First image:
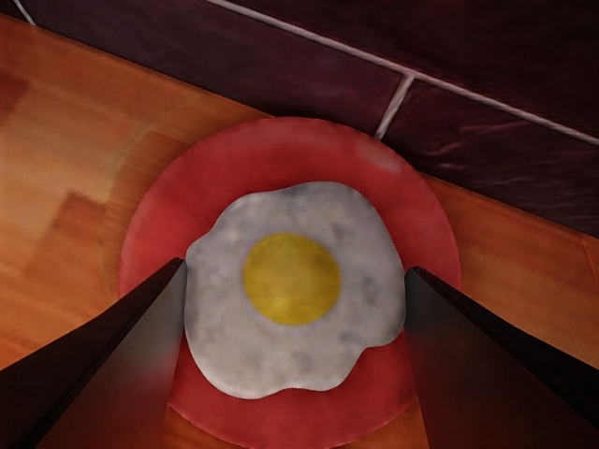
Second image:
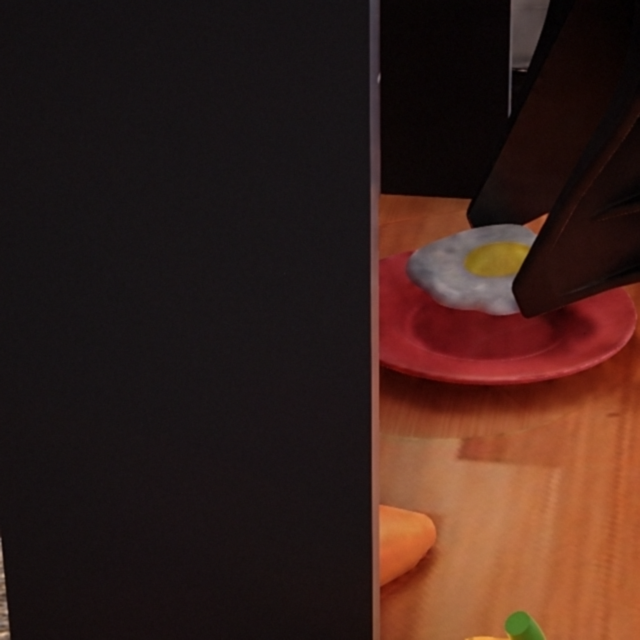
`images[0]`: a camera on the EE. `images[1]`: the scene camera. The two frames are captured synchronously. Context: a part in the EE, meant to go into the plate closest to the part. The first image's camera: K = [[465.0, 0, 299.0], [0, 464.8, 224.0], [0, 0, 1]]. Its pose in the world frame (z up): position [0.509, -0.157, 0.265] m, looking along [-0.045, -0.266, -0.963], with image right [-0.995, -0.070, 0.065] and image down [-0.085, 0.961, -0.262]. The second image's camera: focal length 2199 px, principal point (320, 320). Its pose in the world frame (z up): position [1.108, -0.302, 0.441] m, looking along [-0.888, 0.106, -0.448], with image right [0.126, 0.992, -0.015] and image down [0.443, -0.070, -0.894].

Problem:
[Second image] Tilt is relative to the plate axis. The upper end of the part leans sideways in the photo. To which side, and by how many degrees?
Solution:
Left, 4.4°

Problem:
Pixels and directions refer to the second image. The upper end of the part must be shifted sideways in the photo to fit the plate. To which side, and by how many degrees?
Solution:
Right, 4.4°

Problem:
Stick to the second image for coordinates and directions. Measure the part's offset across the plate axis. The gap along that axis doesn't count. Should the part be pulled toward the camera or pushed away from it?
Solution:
pushed

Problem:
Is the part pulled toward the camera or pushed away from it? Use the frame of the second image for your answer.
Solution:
pulled

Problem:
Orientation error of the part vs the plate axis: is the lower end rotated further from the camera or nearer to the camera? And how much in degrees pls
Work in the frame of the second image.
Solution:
further, 0.6 deg

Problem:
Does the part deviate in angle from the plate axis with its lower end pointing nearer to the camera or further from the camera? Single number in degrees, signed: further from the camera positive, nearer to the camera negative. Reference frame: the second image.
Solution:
0.6
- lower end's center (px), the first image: (292, 283)
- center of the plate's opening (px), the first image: (298, 271)
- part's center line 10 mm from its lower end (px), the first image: (294, 274)
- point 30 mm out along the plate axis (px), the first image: (306, 248)
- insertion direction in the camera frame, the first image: [-0.07, 0.26, 0.96]
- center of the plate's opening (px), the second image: (483, 306)
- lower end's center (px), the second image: (501, 277)
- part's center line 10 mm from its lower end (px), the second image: (499, 248)
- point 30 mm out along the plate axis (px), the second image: (484, 219)
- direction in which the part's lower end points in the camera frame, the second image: [0.09, 0.89, 0.45]
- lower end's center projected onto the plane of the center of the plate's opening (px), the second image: (500, 308)
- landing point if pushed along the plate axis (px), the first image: (290, 288)

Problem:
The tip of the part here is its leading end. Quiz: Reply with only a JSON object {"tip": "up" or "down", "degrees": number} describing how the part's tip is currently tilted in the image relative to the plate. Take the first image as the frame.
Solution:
{"tip": "down", "degrees": 4.4}

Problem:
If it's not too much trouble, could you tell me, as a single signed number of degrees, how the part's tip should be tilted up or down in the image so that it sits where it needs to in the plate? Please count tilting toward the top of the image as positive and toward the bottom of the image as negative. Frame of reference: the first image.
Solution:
+4.4°

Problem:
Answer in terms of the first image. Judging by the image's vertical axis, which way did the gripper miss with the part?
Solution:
Down

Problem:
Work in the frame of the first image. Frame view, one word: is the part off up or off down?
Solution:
down
